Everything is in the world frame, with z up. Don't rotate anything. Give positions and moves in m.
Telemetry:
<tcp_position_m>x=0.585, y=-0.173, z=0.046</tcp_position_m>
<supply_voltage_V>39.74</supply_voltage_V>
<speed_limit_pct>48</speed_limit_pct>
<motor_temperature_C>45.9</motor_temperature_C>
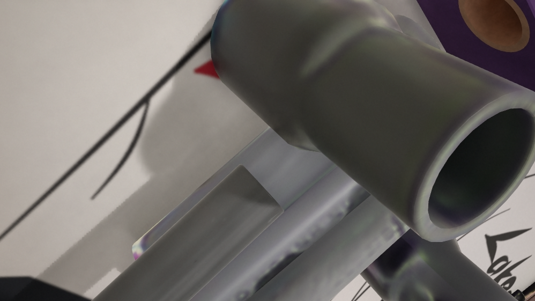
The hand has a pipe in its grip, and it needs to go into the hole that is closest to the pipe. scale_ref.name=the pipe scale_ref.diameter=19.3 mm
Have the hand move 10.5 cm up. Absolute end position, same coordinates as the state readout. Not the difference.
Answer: x=0.585, y=-0.173, z=0.151
